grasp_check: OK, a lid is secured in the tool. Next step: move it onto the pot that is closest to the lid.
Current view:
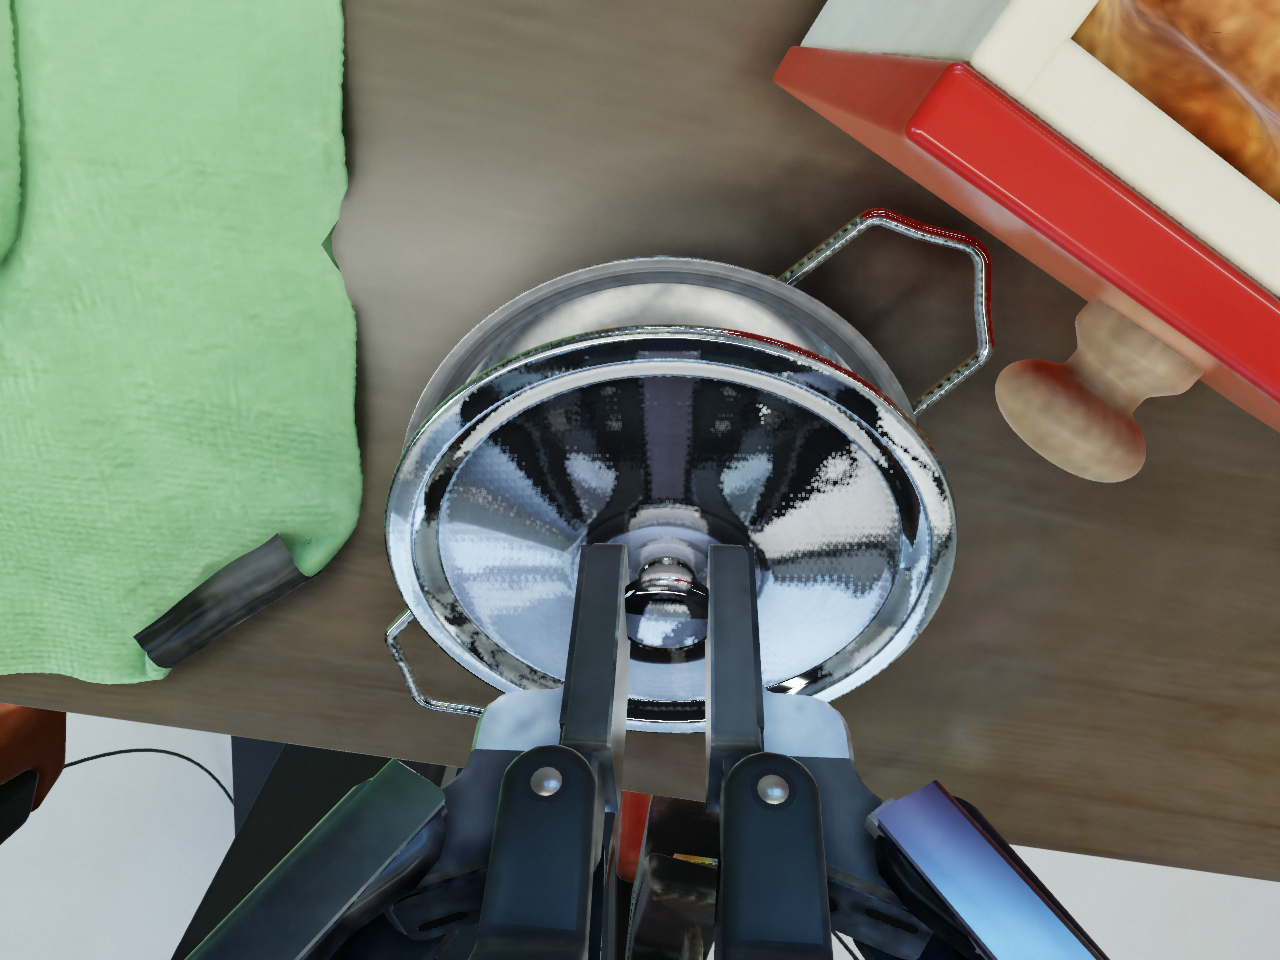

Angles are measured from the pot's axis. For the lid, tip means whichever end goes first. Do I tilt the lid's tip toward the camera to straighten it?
No.

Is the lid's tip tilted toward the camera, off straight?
Yes.

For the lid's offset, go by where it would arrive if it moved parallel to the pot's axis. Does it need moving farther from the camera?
No.

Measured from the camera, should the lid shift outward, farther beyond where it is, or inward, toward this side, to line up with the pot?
Inward

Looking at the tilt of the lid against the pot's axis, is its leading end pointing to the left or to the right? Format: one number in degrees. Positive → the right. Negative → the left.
+2

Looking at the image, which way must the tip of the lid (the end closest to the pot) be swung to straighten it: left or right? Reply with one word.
left

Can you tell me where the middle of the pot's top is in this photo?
(661, 521)

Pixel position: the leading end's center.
(667, 564)

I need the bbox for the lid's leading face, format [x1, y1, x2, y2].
[387, 319, 956, 723]

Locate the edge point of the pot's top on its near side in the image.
(656, 255)

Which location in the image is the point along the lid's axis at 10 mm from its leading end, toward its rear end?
(666, 607)

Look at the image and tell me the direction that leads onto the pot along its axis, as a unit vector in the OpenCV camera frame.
[0.02, -0.46, 0.89]

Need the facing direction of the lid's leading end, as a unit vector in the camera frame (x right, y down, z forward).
[0.04, -0.65, 0.76]

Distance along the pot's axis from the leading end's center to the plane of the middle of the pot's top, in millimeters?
12.0 mm

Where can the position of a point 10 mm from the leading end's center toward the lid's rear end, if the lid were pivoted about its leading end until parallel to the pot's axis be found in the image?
(668, 597)

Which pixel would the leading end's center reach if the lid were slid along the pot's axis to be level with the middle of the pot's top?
(666, 529)
